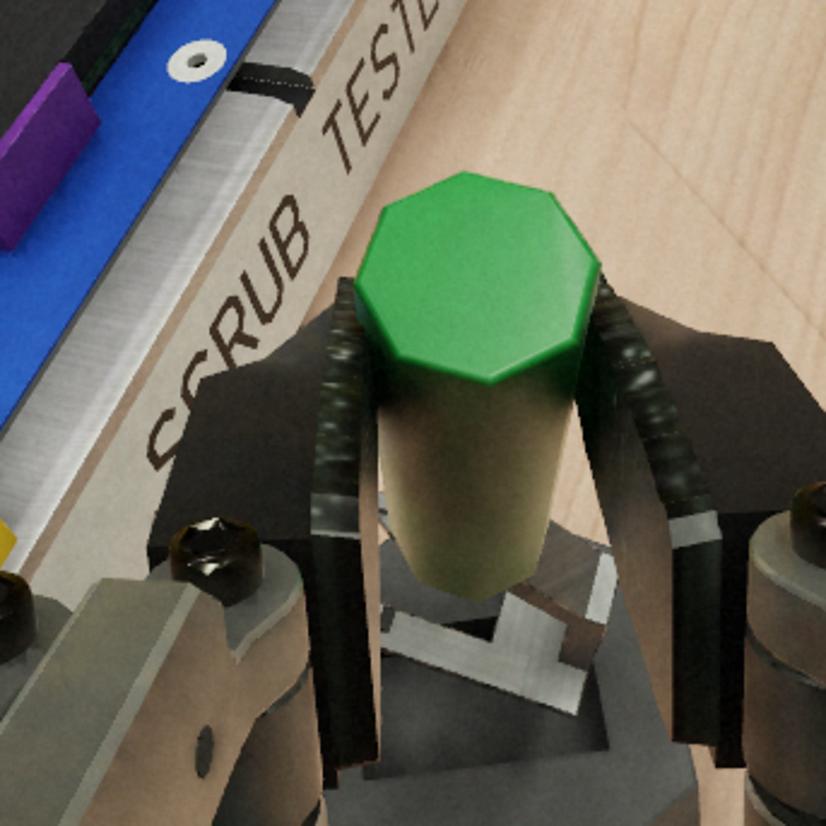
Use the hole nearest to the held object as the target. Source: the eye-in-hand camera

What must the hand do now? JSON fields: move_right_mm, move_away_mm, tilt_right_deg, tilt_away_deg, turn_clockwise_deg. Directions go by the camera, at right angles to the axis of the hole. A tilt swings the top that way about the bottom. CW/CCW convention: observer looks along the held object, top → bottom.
{"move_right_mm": -4.4, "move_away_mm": -2.8, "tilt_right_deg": -5, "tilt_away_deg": 12, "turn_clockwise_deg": -24}
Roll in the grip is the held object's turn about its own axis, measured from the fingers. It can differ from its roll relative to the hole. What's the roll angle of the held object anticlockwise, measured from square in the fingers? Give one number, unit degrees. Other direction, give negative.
-21.3
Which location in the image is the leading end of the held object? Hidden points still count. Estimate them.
(471, 604)
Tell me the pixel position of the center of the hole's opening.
(475, 690)
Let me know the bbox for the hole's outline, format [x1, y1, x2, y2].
[354, 603, 610, 781]
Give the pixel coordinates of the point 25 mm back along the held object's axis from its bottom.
(472, 561)
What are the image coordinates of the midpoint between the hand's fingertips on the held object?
(463, 315)
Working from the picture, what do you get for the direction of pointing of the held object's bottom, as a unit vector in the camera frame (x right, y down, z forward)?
[0.08, 0.52, 0.85]
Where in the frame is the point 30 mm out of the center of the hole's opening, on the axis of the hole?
(449, 623)
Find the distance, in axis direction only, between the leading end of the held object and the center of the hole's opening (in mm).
27.4 mm
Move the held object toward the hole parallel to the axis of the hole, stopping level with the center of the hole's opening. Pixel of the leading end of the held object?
(493, 666)
